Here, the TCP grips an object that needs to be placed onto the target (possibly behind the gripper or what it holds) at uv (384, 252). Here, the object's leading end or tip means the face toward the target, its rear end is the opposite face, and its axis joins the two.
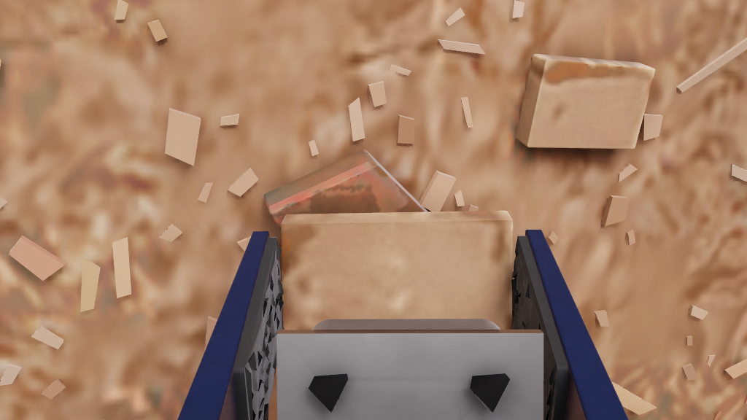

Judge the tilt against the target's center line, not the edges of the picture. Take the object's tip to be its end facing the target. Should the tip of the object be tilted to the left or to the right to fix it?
The tip should be tilted to the left.

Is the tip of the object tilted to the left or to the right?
The tip is tilted to the right.

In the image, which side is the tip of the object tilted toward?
Right

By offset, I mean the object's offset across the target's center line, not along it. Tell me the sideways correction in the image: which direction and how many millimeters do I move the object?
Right, 0.7 mm

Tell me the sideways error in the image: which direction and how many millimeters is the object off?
Left, 0.7 mm

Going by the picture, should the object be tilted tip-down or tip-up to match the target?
tip-up

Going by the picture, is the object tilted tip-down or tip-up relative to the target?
tip-down

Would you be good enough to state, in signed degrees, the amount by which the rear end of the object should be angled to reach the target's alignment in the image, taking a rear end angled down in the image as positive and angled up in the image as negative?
+7°
